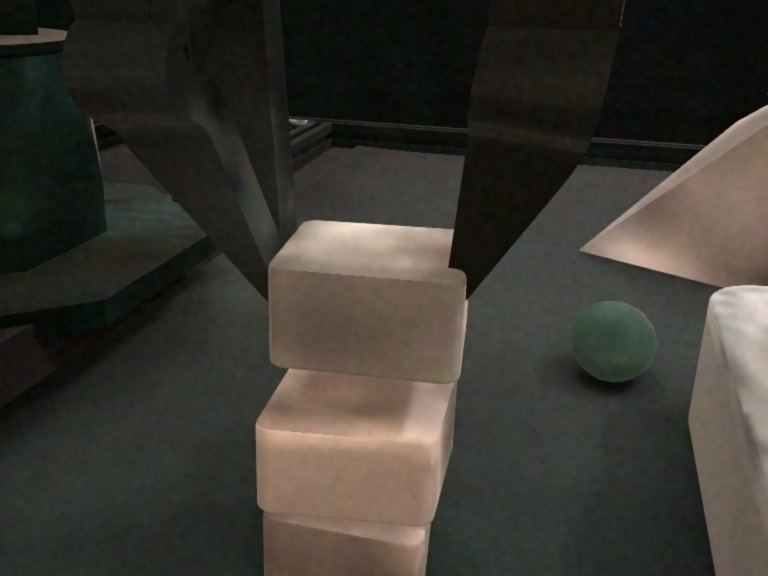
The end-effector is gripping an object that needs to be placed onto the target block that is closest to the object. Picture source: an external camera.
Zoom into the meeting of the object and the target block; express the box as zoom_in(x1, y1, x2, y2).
zoom_in(110, 126, 560, 576)
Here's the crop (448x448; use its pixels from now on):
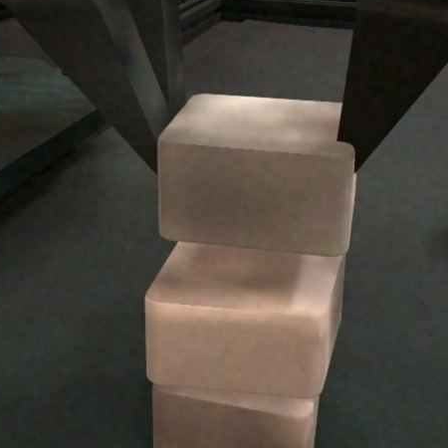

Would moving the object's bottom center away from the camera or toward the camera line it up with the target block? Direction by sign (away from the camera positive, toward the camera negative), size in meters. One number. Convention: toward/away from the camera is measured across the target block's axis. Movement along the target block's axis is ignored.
0.0060

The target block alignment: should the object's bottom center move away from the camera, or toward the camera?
away

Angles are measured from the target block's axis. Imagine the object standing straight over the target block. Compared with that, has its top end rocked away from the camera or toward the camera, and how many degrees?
Away from the camera, 2 degrees.

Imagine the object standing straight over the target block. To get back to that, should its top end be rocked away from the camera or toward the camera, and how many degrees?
Toward the camera, 2 degrees.

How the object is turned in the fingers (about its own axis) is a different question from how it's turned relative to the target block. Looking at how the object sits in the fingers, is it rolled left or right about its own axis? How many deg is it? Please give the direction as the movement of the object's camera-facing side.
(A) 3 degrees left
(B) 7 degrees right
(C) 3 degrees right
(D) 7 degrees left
B

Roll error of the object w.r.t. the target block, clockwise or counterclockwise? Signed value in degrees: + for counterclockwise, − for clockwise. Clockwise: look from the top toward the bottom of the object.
-1

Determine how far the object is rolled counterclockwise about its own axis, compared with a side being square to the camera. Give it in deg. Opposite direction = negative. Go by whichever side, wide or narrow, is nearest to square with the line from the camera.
-7

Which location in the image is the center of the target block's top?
(252, 264)

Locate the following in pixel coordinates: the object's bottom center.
(260, 214)

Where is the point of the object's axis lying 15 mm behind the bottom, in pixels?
(262, 150)

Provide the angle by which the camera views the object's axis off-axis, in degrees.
68 degrees

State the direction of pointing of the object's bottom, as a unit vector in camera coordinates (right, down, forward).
[-0.03, 0.95, 0.31]

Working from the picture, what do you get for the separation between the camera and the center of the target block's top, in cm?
20.5 cm

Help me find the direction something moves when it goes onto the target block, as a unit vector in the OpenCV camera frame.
[-0.03, 0.94, 0.34]

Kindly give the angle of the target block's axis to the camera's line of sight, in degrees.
64 degrees

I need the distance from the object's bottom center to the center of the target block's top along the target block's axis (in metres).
0.0152 m

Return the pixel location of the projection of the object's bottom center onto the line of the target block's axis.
(254, 204)

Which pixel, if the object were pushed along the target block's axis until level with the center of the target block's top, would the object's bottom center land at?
(258, 276)

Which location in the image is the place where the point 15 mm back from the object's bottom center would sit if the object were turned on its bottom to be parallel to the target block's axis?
(263, 150)
